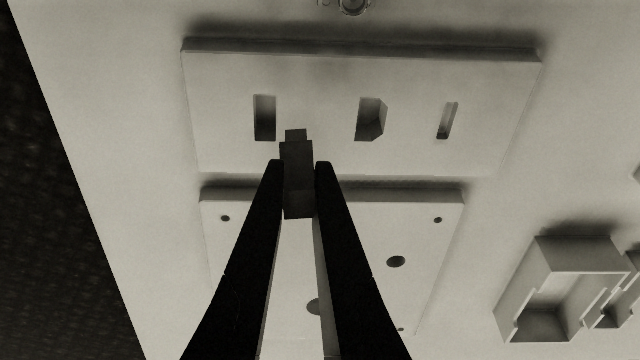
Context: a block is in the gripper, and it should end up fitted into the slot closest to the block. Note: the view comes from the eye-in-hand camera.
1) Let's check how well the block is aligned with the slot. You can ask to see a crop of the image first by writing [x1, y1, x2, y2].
[190, 20, 420, 250]
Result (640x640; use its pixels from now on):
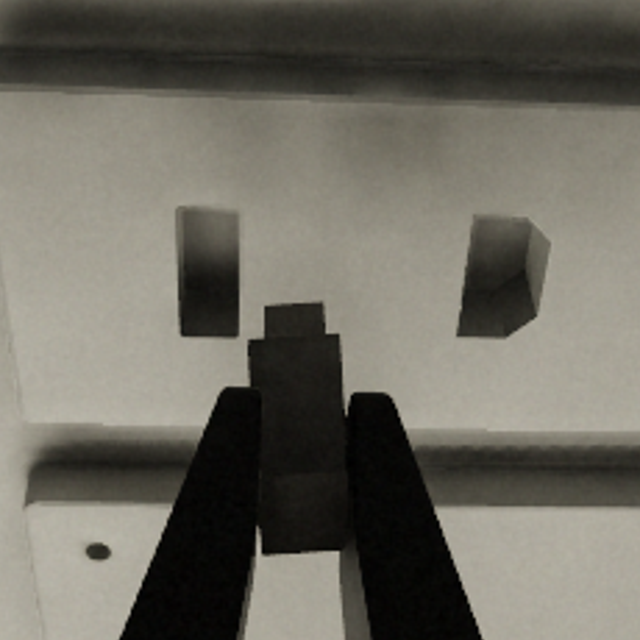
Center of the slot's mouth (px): [208, 275]
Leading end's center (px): [300, 375]
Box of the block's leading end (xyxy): [264, 301, 333, 443]
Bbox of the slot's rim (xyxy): [175, 206, 239, 338]
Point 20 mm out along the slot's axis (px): [201, 378]
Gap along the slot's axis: 19.6 mm
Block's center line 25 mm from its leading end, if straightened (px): [303, 535]
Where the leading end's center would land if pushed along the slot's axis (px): [297, 274]
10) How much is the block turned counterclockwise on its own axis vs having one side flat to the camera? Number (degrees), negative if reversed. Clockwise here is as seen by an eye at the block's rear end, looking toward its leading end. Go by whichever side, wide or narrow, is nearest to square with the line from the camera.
3
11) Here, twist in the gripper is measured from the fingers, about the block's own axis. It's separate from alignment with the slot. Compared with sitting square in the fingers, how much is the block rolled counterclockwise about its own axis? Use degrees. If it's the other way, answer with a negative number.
7
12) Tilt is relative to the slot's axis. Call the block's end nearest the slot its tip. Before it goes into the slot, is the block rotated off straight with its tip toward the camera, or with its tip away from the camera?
It's rotated with its tip away from the camera.
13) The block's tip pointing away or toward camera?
away
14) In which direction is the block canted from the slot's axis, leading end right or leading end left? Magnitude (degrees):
0 degrees
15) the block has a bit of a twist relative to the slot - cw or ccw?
ccw
